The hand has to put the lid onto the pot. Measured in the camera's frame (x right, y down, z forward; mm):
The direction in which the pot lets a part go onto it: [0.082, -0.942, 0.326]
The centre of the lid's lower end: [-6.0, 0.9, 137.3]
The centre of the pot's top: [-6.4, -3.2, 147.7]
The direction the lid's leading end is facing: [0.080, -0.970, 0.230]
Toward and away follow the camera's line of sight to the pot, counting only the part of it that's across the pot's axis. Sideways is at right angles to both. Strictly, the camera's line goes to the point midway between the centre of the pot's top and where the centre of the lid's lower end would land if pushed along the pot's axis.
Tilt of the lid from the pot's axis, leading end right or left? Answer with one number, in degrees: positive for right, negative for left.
0
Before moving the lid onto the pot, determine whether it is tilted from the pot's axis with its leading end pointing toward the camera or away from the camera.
toward
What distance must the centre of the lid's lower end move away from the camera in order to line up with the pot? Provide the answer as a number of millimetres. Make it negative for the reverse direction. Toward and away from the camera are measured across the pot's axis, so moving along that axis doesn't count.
8.6
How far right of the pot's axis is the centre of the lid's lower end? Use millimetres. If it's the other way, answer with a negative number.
0.4
